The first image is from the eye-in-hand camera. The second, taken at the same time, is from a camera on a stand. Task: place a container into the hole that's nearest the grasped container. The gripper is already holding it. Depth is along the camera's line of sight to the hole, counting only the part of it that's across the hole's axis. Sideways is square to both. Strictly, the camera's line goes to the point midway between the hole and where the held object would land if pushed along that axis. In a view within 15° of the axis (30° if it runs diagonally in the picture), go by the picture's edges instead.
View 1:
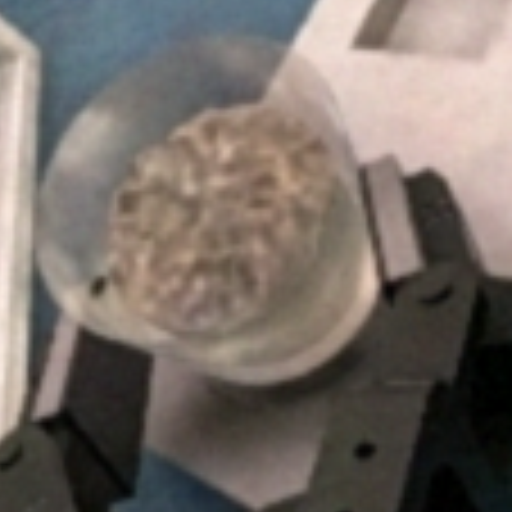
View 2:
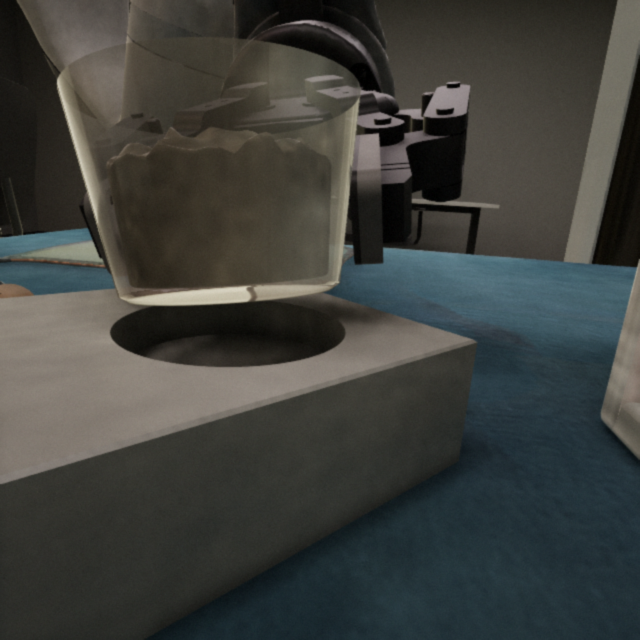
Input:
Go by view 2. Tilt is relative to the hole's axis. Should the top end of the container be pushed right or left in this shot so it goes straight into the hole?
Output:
Right.
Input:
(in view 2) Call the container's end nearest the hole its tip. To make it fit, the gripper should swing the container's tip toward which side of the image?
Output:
Left
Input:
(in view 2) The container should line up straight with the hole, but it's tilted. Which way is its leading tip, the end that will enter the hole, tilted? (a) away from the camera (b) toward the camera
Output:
b
